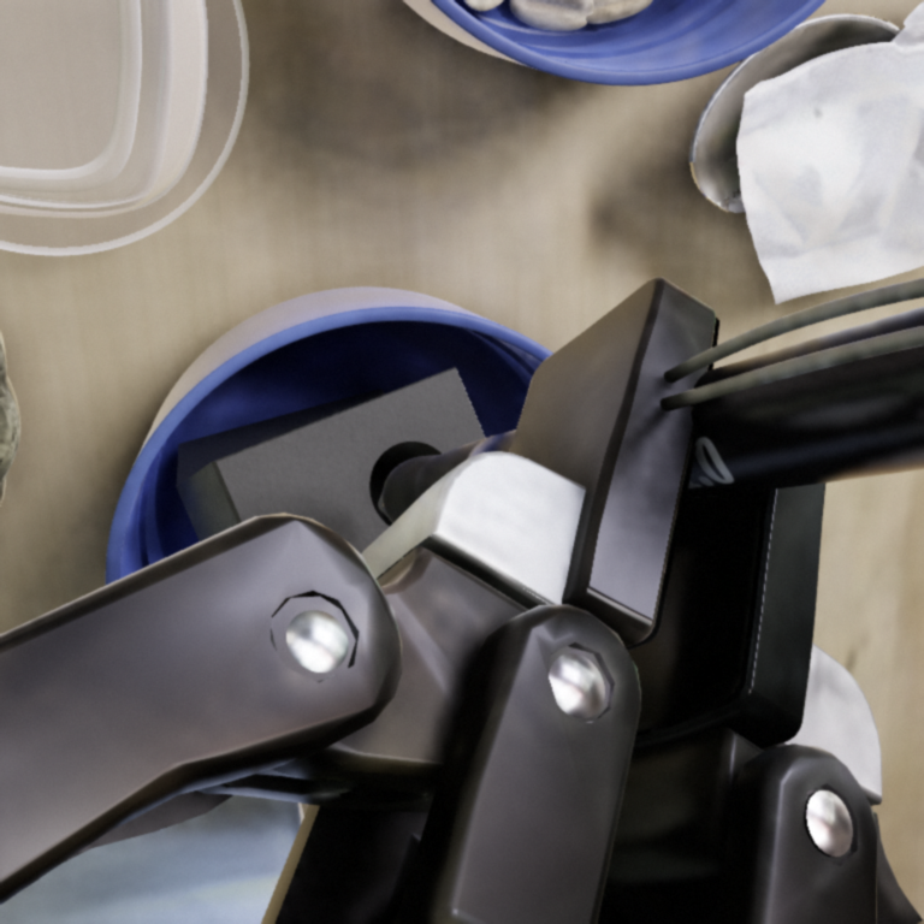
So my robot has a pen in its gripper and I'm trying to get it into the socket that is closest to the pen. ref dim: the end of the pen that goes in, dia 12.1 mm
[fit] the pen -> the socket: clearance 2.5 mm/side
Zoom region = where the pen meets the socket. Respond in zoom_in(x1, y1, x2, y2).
zoom_in(150, 310, 520, 680)
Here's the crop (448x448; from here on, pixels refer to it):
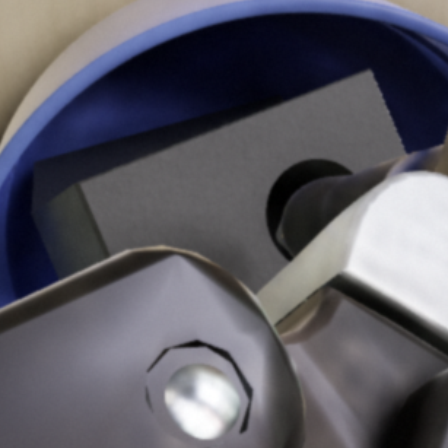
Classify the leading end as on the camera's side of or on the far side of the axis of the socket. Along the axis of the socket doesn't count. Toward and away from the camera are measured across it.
camera's side
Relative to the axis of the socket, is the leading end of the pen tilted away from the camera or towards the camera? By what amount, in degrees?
away, 1°
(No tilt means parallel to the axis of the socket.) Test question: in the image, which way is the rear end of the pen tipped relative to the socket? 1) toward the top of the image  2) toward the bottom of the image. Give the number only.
2
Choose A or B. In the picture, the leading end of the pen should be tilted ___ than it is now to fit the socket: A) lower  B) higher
A
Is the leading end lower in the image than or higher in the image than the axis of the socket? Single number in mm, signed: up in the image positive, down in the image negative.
-1.2
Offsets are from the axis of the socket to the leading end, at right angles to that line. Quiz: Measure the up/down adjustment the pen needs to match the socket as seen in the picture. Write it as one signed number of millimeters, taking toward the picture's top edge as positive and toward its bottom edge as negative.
+1.2 mm
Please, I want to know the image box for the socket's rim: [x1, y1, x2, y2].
[265, 159, 373, 272]
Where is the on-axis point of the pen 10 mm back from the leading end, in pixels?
[310, 229]
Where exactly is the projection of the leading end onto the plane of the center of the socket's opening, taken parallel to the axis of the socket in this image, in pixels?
[260, 242]
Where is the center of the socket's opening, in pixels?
[320, 215]
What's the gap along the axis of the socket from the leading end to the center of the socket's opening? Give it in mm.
10.5 mm
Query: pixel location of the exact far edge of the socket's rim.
[370, 200]
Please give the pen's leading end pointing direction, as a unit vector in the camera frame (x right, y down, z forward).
[-0.39, 0.11, 0.91]
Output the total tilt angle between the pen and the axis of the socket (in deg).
2°
